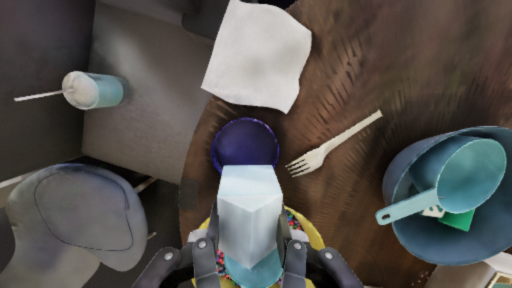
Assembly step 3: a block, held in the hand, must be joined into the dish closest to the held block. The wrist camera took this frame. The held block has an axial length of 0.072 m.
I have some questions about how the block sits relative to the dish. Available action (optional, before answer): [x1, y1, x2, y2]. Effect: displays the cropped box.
[180, 70, 360, 250]
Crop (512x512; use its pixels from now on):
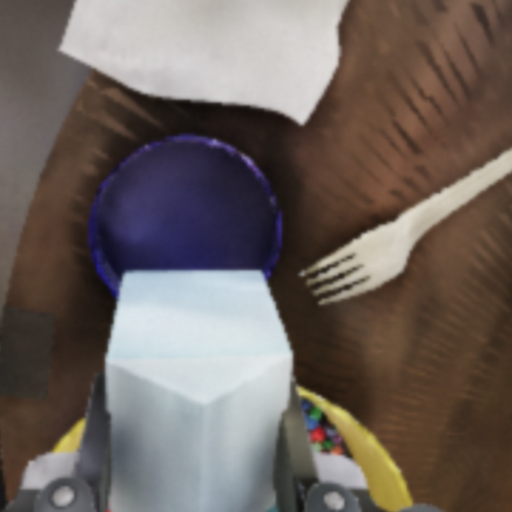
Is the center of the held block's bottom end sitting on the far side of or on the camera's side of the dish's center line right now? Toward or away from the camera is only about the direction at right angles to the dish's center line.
far side
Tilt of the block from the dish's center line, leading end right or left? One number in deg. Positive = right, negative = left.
-7
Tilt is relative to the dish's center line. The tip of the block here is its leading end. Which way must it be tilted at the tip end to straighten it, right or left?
right
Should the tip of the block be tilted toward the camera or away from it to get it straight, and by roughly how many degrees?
Away from the camera, 5°
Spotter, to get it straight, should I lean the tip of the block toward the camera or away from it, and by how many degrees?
Away from the camera, 5°
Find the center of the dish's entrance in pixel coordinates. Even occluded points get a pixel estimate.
x=184, y=235
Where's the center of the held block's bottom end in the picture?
x=191, y=333
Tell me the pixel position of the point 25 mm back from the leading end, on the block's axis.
x=195, y=375
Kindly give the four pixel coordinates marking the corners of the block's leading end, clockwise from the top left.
x=123, y=269, x=261, y=269, x=252, y=391, x=124, y=394
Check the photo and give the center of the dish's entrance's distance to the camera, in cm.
26.8 cm
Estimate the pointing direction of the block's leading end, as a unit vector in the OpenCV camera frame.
[-0.10, -0.33, 0.94]
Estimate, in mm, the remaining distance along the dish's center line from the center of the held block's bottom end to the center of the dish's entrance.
Unclear at this size: roughly 62 to 90 mm. A closer look would help.
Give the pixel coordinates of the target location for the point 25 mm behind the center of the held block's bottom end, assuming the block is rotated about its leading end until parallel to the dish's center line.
x=187, y=368
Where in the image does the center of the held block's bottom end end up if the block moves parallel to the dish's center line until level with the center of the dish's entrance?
x=199, y=269
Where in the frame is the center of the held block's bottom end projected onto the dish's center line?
x=172, y=289
